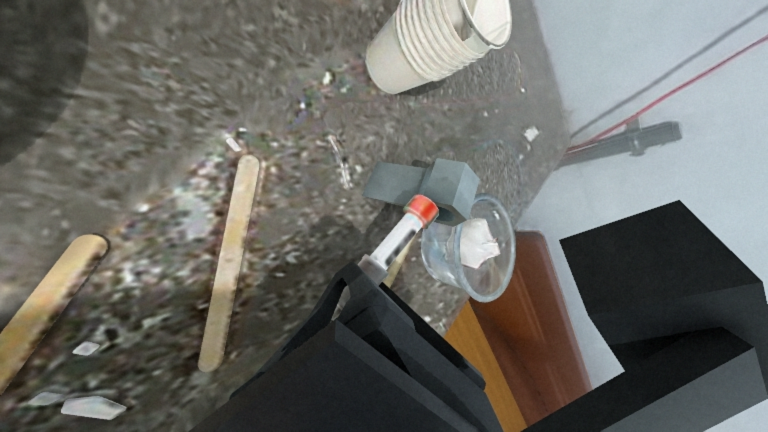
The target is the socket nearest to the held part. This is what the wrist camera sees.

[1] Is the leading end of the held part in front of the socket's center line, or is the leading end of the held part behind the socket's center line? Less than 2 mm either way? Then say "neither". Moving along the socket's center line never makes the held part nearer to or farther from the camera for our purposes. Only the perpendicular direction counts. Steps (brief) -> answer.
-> Leading end at [427, 203], socket at [438, 213]
Gap along the axis ≈ 4.1 mm
Pushed straight in, it lands at [429, 198]
Its miss has a component of 11.6 px toward the viewer
Scale that way ≈ 0.63 px/mm
Offset = 11.6 / 0.63 = 18.4 mm
Final answer: In front
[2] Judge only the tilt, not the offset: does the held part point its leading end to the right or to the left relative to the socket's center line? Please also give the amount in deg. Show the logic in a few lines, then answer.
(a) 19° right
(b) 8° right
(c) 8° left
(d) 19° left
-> Leading end at [427, 203]
50 mm back along its center line: [377, 264]
If it were straight, that would be at [401, 277]
The difference has a component of 27.9 px to the left
At about 1.69 px/mm, that's 27.9 / 1.69 = 16.5 mm
Its tail end leans asin(16.5 / 50) = 19° that way, so its leading end points to the right
Final answer: a
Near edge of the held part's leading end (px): [429, 197]
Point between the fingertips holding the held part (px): [359, 279]
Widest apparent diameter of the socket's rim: 33 px
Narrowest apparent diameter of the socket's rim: 13 px
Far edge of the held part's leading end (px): [426, 209]
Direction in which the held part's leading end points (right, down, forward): [0.64, -0.73, 0.23]
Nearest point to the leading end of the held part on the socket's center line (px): [437, 218]
